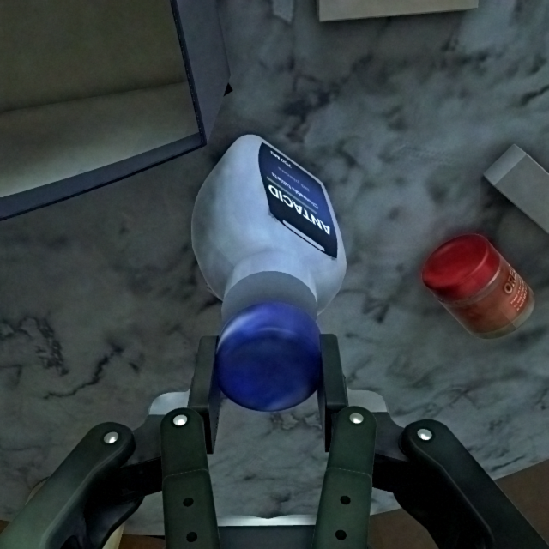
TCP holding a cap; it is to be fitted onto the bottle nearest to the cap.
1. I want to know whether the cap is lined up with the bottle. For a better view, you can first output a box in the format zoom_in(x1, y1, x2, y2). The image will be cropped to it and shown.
zoom_in(180, 250, 360, 430)
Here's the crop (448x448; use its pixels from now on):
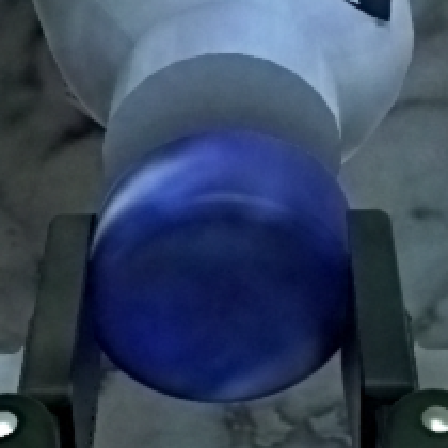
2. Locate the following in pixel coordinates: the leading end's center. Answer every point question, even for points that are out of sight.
[224, 236]
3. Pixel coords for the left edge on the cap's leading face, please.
[93, 237]
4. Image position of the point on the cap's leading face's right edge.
[354, 235]
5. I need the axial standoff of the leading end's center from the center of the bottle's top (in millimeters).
7
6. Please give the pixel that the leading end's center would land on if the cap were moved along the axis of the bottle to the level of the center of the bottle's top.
[223, 209]
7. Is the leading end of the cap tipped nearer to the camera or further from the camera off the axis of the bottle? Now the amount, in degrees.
1° nearer
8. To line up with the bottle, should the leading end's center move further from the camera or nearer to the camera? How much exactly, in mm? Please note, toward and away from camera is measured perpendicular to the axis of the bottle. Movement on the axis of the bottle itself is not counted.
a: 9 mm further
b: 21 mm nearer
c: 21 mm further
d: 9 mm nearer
d
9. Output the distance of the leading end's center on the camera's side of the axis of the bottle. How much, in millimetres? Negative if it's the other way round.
-9
